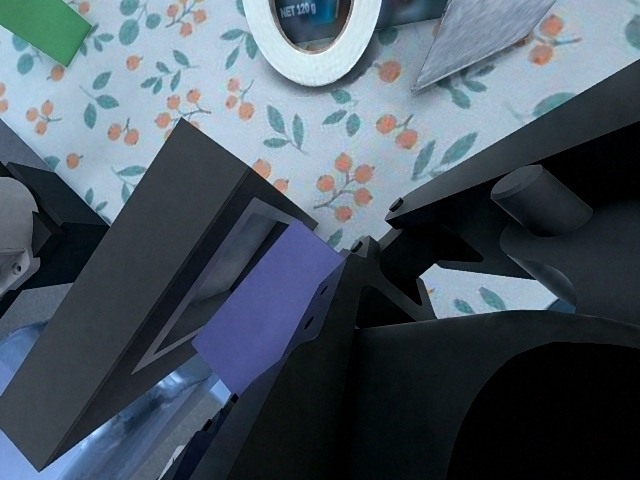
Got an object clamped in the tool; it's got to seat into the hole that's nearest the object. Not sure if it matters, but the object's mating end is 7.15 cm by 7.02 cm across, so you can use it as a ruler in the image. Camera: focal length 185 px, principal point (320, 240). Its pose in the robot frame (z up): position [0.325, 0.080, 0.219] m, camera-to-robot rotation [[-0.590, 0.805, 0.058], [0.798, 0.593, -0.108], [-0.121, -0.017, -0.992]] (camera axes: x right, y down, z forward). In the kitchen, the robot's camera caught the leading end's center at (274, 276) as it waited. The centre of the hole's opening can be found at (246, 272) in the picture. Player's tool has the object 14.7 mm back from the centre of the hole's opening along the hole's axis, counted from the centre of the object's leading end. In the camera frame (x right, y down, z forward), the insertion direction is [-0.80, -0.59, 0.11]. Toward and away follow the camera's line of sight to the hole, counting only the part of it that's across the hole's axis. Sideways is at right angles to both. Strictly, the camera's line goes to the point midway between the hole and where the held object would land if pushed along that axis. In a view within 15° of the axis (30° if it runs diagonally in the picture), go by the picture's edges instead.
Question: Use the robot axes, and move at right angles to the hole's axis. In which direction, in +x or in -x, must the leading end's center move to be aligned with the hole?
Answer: +x

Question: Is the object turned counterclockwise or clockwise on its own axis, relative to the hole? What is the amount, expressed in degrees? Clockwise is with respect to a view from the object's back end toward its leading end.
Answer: Clockwise, 4.6°

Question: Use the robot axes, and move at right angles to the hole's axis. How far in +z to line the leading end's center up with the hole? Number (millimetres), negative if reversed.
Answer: 2.4

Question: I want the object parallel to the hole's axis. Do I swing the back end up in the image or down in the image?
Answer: Up

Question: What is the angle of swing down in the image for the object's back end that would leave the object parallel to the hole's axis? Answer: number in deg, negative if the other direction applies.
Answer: -5.0
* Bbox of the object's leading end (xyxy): [188, 216, 319, 343]

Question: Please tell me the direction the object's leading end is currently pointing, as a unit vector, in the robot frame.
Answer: [-0.05, -0.99, -0.11]
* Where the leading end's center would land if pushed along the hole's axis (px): (255, 261)

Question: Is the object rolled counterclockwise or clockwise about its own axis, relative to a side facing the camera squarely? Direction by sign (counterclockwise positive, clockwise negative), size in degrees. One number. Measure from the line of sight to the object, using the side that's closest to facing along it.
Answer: 17.1

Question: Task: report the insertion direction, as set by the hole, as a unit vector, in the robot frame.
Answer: [0.00, -1.00, 0.00]
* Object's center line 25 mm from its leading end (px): (303, 304)
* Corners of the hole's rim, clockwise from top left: (252, 212), (297, 227), (244, 301), (151, 356)

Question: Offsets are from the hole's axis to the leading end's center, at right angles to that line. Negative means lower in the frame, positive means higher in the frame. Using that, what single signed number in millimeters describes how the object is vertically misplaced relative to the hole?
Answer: +8.2 mm
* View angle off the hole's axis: 73.0°

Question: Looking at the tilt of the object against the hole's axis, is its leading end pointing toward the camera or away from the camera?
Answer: Away

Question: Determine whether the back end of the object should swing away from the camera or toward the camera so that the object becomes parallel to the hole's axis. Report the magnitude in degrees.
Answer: Away, 4.8°
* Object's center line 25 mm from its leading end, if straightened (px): (305, 301)
